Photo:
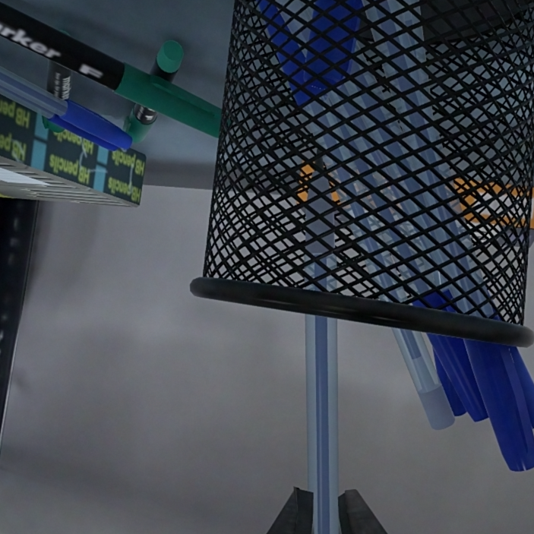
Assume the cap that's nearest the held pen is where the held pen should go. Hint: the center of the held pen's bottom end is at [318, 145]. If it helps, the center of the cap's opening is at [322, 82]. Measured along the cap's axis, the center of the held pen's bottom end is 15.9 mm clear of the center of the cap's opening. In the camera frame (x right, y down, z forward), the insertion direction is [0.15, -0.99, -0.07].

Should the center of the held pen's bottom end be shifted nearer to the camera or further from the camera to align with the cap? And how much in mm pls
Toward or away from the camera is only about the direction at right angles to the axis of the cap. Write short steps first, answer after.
Leading end at [318, 145], cap at [322, 82]
Gap along the axis ≈ 15.9 mm
Pushed straight in, it lands at [329, 75]
Its miss has a component of 8.1 px nearer to the camera
Scale that way ≈ 1.62 px/mm
Offset = 8.1 / 1.62 = 5.0 mm
Answer: Further, 5.0 mm

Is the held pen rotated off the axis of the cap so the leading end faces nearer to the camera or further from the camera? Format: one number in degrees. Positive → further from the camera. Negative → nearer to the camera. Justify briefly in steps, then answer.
If it were straight, the held pen would be seen about 75° from end-on
It's seen about 75° from end-on
Its tail end leans 75 - 75 = 0°
Answer: 0

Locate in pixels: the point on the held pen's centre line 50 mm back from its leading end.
[321, 361]

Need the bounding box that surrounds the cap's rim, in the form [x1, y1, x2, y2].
[307, 76, 338, 89]

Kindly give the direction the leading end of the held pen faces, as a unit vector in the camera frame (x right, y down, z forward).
[-0.01, -1.00, -0.06]

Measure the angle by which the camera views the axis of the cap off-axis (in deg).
70°

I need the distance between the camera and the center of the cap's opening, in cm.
16.0 cm

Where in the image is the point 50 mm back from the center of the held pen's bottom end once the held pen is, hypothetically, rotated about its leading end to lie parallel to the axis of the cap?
[286, 359]
